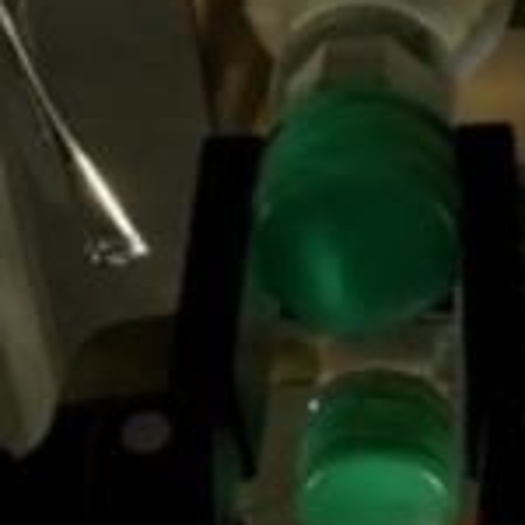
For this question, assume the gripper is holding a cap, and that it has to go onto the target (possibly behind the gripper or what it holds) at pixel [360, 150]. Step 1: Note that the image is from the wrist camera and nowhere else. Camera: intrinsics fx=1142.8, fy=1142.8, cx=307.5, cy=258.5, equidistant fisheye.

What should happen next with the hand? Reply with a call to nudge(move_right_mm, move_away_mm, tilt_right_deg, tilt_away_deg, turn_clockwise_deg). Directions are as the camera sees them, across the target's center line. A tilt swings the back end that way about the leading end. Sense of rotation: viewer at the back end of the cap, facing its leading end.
nudge(-0.5, -1.6, -1, -4, 0)
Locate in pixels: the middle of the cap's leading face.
[363, 168]
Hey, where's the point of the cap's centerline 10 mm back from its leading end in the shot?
[361, 216]
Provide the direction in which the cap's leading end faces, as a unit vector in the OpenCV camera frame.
[0.07, -0.61, 0.79]
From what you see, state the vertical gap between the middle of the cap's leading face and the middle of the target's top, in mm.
1.7
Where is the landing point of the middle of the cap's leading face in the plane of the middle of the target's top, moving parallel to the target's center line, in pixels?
[364, 162]
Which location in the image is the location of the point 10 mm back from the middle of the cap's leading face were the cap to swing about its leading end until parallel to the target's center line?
[360, 211]
